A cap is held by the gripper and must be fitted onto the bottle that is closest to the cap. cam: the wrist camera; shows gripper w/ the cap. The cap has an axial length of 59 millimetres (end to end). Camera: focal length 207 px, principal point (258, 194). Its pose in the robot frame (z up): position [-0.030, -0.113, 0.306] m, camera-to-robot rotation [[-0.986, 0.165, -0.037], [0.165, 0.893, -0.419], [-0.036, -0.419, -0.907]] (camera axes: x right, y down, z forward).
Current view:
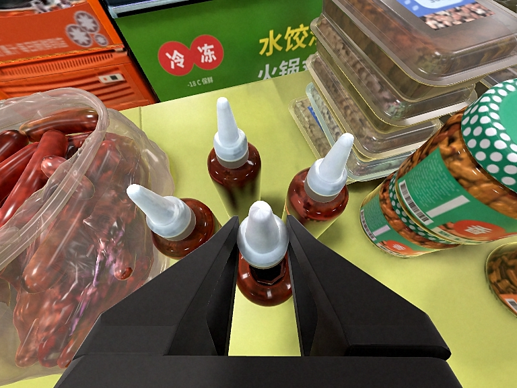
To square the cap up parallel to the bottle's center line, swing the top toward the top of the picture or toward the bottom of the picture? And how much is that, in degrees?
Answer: 0°
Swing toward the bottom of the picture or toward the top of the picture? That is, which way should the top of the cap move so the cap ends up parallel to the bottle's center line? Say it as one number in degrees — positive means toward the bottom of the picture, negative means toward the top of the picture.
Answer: 0
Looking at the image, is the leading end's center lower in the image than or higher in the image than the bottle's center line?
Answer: higher
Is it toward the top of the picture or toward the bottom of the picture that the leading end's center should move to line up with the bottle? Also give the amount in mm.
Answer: down, 10.2 mm
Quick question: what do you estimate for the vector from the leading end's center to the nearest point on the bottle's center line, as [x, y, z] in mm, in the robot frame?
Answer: [-0.8, 10.5, 0.0]
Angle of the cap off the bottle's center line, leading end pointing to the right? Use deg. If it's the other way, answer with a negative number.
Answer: 0
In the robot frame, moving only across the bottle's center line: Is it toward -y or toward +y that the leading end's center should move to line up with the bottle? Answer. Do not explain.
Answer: +y
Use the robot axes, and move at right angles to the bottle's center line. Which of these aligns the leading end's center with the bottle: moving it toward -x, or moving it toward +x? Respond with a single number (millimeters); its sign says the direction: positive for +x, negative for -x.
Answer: -0.8
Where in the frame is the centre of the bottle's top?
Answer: (267, 263)
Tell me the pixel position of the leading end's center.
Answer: (263, 244)
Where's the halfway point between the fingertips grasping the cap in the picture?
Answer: (262, 223)
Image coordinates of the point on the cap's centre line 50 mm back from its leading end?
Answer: (261, 217)
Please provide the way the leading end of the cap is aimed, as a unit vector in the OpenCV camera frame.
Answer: [0.03, 0.42, 0.91]
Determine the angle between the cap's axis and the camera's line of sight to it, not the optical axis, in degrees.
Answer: 11°
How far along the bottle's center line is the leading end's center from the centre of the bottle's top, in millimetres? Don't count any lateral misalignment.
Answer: Unclear when looking along the axis: about 0 to 11 mm. A look from the side would help.
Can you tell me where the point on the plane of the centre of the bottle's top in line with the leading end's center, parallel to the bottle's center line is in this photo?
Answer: (263, 246)
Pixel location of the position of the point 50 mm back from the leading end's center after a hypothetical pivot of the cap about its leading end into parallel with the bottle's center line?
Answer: (261, 218)
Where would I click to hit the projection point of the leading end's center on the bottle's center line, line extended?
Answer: (267, 262)
